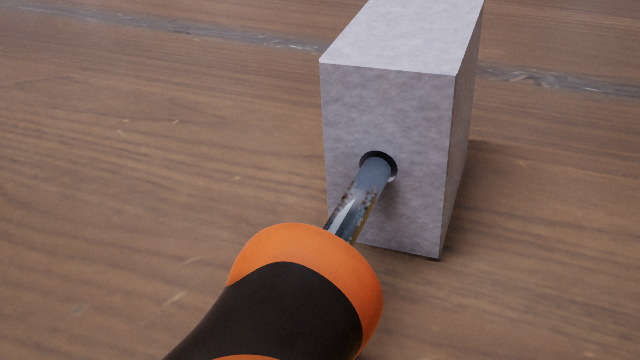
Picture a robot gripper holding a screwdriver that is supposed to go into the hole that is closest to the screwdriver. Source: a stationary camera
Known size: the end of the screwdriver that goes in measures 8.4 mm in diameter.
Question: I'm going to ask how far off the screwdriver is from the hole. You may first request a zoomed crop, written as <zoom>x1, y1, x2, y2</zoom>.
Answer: <zoom>320, 120, 430, 230</zoom>
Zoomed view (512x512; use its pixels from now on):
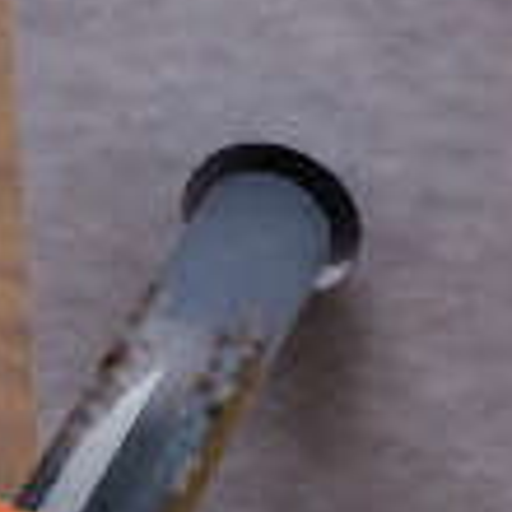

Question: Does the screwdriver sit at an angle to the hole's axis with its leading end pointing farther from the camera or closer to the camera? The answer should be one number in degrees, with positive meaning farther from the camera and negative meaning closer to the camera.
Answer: 3.1

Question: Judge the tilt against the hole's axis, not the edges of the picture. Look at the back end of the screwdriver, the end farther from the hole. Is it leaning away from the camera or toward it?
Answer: Toward it

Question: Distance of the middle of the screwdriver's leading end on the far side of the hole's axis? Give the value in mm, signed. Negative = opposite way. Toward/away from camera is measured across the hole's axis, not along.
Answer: 0

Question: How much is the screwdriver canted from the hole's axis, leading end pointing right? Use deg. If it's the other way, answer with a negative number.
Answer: 2.5

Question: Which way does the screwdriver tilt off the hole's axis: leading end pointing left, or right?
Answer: right
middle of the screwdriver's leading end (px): [265, 229]
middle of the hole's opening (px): [270, 220]
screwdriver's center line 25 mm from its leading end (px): [132, 459]
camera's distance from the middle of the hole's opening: 16.0 cm
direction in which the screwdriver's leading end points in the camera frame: [0.36, -0.51, 0.78]
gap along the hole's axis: 2 mm
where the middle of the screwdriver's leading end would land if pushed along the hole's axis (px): [272, 215]
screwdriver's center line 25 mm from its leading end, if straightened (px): [143, 485]
